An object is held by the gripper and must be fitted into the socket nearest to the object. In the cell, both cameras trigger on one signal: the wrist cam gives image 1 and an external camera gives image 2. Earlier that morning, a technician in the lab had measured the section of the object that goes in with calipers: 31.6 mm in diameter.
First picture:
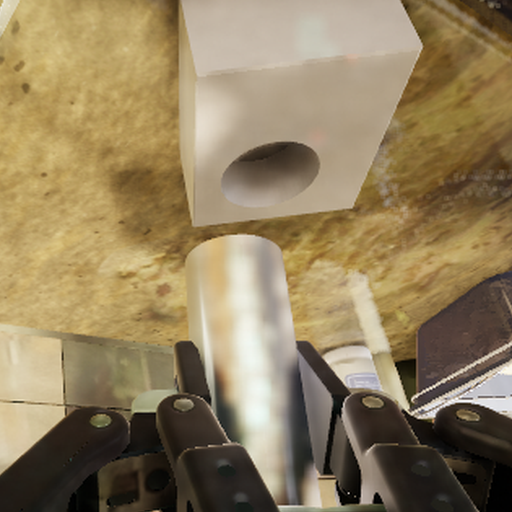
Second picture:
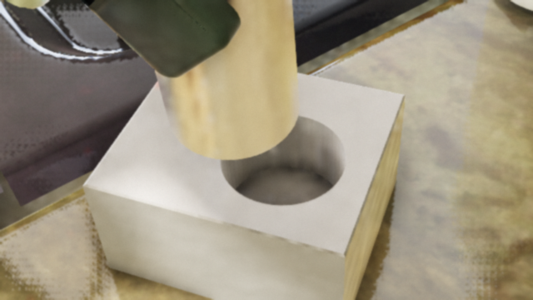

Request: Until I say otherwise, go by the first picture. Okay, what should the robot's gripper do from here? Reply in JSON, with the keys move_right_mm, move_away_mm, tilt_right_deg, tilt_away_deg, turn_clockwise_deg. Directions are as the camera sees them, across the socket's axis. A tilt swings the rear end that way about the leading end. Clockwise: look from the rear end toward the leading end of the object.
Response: {"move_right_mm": 18.4, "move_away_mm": 8.6, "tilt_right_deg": 5, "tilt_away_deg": 1, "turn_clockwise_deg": 0}
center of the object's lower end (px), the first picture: [232, 259]
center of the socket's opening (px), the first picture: [269, 176]
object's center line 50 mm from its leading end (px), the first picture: [248, 413]
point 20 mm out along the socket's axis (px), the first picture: [281, 222]
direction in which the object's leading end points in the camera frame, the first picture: [-0.02, -0.88, 0.48]
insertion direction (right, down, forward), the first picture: [-0.10, -0.87, 0.49]
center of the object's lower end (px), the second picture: [233, 110]
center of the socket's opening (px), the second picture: [282, 157]
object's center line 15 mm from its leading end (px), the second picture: [227, 64]
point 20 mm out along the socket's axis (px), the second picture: [280, 105]
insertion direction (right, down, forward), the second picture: [0.05, 0.70, 0.72]
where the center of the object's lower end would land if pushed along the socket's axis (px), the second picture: [243, 204]
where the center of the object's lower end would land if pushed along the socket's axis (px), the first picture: [215, 176]
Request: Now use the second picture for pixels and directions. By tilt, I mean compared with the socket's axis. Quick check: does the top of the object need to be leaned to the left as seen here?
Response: No.
